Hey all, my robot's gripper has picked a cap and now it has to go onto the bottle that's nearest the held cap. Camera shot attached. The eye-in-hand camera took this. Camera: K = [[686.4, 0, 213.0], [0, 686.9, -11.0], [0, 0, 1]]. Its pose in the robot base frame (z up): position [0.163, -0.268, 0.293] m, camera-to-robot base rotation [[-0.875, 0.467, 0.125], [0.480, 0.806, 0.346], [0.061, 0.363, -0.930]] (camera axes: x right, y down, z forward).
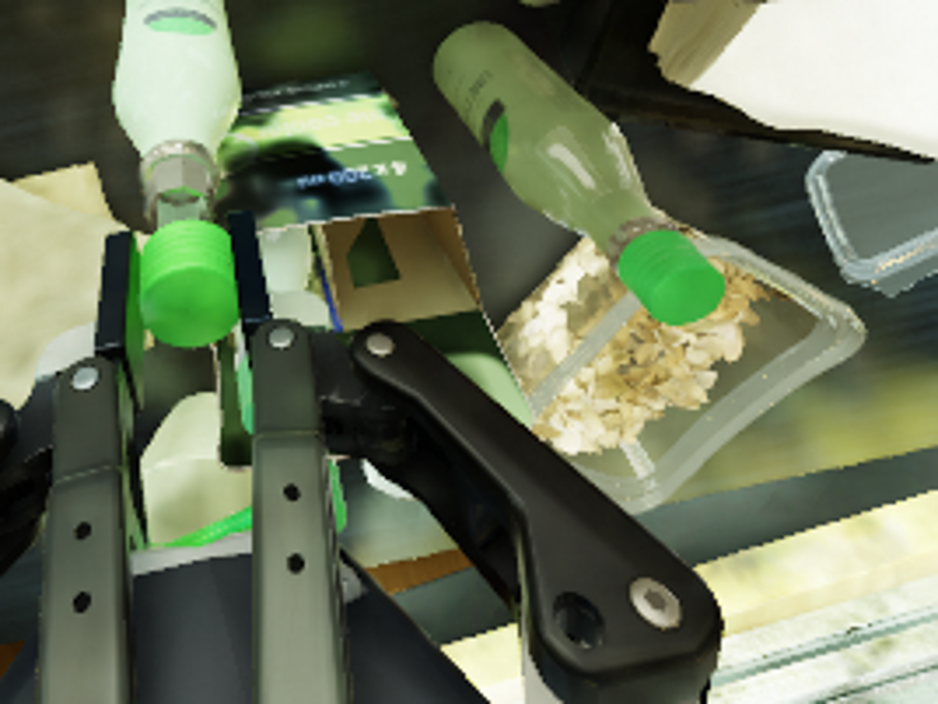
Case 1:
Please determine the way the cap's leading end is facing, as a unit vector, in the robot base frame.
[0.01, 0.02, -1.00]

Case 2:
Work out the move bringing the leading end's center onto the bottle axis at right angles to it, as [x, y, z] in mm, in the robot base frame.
[2.9, 1.0, 0.0]

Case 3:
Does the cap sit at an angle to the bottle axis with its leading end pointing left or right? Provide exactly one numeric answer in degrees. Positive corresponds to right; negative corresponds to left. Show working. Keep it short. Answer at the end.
Leading end at (189, 256)
10 mm back along its center line: (190, 284)
If it were straight, that would be at (190, 285)
The difference has a component of 0.2 px left
At about 4.02 px/mm, that's 0.2 / 4.02 = 0.0 mm
Its rear end leans asin(0.0 / 10) = 0° that way
So: 0

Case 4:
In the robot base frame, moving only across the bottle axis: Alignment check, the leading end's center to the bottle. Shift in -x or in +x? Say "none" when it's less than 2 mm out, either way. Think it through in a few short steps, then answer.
Move right ≈ -2.2 mm, along [-0.88, 0.47, 0.00]
Move away from the camera ≈ 2.2 mm, along [0.47, 0.88, 0.00]
x: -2.2 × -0.88 + 2.2 × 0.47 = 3.0 mm
So: +x

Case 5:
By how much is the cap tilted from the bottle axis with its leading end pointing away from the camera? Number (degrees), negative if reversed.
1

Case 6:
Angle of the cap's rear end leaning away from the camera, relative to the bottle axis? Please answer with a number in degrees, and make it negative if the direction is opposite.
-1
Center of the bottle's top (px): (180, 215)
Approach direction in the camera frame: [-0.06, -0.36, 0.93]
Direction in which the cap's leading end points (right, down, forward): [-0.06, -0.34, 0.94]
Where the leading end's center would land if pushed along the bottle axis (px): (187, 208)
